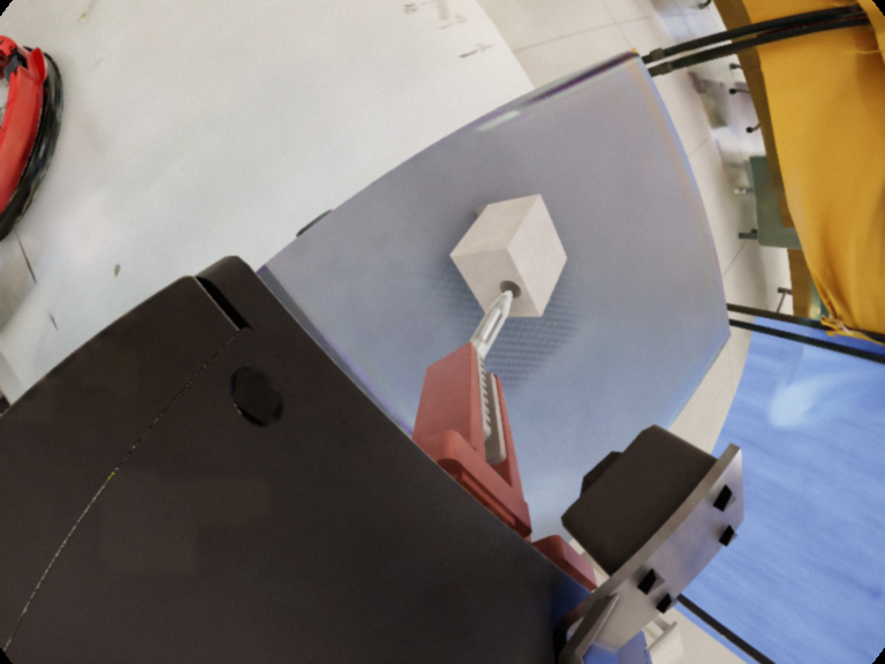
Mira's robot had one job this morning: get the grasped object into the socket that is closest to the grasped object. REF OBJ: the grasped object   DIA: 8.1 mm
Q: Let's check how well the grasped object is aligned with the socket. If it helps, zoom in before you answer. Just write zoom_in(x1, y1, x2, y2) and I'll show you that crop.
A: zoom_in(430, 240, 550, 360)
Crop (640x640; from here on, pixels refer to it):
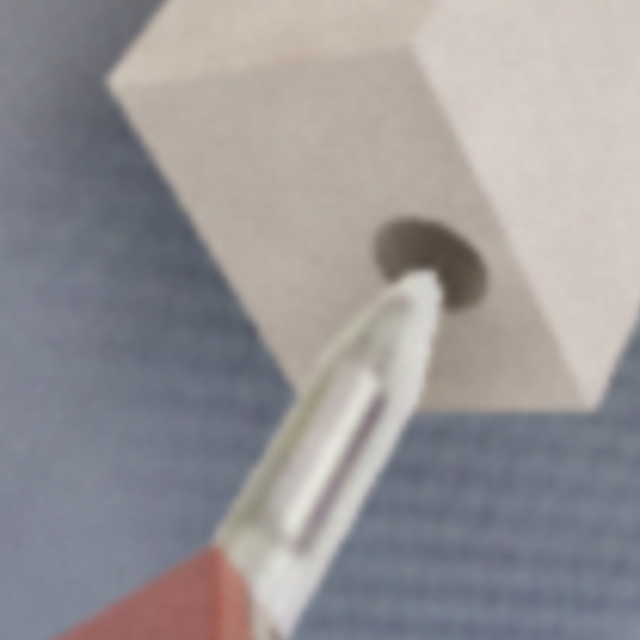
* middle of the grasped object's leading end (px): (429, 274)
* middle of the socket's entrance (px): (430, 265)
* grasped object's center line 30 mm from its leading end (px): (288, 521)
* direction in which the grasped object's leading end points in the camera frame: [0.46, -0.67, 0.58]
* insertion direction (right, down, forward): [0.48, -0.73, 0.48]
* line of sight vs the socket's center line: 50.2°

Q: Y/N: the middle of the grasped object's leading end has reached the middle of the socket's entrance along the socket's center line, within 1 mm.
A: no
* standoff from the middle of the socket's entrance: 5.6 mm
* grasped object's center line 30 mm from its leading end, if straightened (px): (278, 544)
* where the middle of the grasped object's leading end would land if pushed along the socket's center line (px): (453, 230)
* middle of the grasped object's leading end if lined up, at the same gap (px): (405, 309)

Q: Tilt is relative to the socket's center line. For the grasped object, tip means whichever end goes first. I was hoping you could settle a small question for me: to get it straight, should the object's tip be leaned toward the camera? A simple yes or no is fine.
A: Yes

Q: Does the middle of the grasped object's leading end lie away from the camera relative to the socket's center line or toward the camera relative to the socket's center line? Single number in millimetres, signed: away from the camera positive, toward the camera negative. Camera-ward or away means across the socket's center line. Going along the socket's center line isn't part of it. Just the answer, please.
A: -5.6
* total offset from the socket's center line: 5.6 mm
